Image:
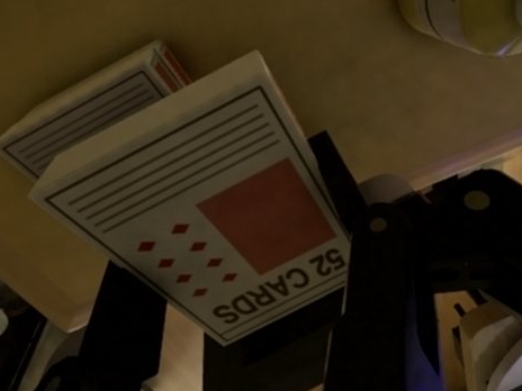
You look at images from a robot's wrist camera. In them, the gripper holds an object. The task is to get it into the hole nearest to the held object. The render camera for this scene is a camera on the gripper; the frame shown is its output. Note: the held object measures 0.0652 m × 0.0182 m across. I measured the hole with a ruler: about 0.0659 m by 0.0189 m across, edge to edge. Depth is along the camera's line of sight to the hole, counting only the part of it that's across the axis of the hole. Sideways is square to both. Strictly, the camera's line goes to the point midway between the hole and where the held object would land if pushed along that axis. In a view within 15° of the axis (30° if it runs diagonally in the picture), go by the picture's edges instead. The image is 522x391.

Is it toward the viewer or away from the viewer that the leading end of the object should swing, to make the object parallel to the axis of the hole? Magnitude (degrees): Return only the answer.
Toward, 1°
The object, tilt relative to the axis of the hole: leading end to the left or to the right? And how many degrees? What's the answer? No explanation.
0°
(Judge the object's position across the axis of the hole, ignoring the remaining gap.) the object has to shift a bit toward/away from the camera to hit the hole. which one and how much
away, 1.1 mm
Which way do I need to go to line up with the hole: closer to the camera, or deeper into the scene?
Deeper into the scene.
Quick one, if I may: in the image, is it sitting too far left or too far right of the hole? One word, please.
right
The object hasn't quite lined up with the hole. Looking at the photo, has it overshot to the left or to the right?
It has overshot to the right.
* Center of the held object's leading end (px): (294, 287)
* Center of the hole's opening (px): (308, 309)
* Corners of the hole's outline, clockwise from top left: (239, 323), (367, 255), (386, 292), (242, 368)
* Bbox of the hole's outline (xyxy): [239, 255, 386, 368]
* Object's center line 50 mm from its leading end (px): (230, 211)
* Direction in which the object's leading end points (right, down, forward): [0.41, 0.75, 0.52]
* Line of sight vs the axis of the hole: 35°
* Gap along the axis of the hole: 17.1 mm
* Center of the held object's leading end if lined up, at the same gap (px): (290, 288)
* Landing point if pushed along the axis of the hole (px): (312, 308)
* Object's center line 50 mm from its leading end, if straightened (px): (228, 210)
